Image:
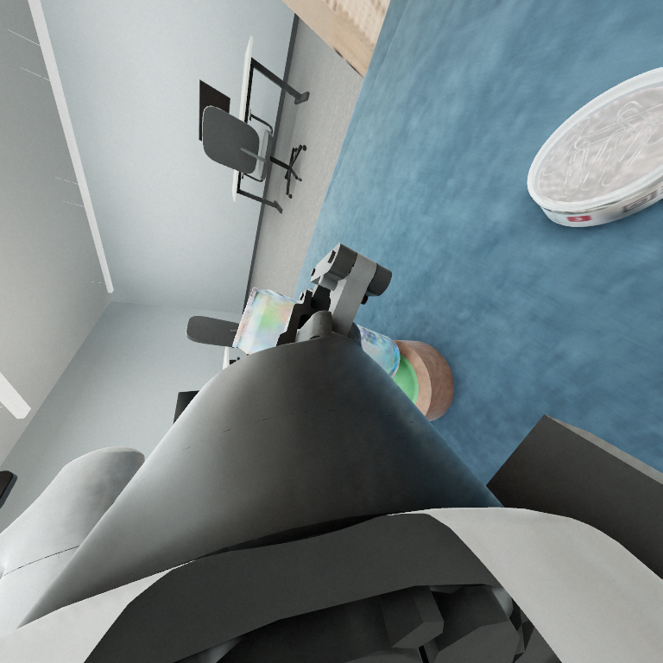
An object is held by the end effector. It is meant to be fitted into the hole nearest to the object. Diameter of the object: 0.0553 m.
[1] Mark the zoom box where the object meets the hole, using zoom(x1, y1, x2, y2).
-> zoom(170, 280, 440, 550)
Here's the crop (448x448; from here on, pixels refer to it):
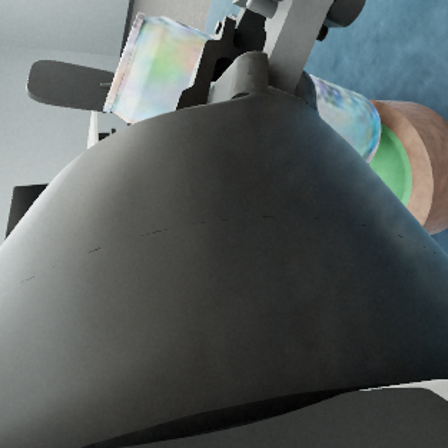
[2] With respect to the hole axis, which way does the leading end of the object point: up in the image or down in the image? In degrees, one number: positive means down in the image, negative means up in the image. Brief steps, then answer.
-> Leading end at (352, 135)
50 mm back along its center line: (289, 115)
If it were straight, that would be at (291, 138)
The difference has a component of 23.2 px up in the image
At about 1.68 px/mm, that's 23.2 / 1.68 = 13.8 mm
Its back end leans asin(13.8 / 50) = 16° that way, so its leading end points down in the image
So: 16
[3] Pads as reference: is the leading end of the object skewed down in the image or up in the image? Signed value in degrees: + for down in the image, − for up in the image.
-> 0
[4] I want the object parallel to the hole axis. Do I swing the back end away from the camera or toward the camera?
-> toward
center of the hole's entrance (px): (364, 170)
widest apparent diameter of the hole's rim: 97 px
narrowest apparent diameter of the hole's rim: 70 px
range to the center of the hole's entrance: 23.3 cm
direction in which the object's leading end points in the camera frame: [0.86, 0.31, 0.40]
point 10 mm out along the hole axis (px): (354, 171)
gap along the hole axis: 8.3 mm
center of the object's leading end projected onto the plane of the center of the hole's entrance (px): (360, 135)
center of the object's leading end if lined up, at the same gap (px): (356, 171)
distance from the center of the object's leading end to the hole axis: 22.9 mm
